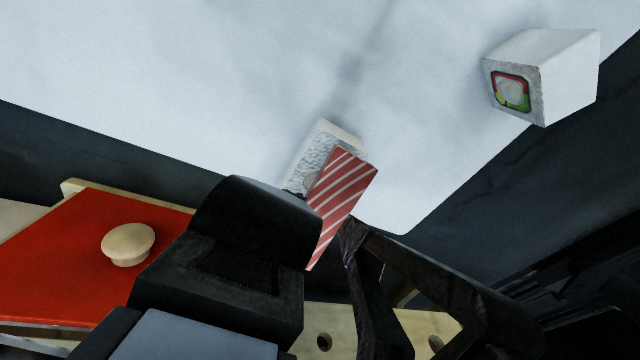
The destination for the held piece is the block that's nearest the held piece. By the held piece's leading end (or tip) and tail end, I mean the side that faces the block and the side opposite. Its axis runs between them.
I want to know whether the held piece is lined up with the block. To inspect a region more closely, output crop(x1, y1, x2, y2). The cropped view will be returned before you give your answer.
crop(200, 40, 440, 280)
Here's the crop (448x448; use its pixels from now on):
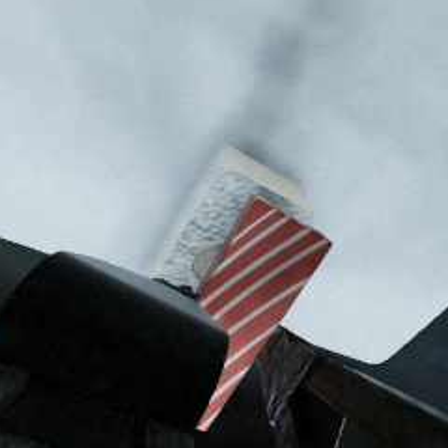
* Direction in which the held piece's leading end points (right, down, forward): [-0.04, -0.34, 0.94]

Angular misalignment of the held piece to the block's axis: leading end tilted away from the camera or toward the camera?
Away

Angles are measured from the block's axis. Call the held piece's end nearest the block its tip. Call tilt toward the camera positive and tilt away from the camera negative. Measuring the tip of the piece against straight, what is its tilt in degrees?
-16°
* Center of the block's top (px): [217, 268]
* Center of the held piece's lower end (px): [226, 312]

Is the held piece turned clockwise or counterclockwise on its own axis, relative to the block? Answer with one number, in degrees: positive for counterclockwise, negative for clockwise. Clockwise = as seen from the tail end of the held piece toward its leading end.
0

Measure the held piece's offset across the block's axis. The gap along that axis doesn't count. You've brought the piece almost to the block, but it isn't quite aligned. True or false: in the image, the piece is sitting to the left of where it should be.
False

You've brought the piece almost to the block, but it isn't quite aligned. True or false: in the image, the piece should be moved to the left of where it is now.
True

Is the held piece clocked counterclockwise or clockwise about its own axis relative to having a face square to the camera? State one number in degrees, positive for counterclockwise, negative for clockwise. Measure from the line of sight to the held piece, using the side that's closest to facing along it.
-34
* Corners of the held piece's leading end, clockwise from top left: [252, 191], [324, 232], [205, 409], [141, 383]
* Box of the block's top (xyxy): [132, 163, 317, 342]
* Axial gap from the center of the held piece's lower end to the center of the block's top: 21.8 mm
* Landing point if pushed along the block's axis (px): [223, 271]

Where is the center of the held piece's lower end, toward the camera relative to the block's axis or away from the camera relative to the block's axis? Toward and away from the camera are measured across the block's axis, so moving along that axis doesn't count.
Away

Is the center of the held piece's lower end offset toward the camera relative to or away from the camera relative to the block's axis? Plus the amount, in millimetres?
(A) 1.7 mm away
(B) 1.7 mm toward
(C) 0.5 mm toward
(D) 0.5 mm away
A
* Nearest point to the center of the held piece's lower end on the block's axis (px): [218, 309]
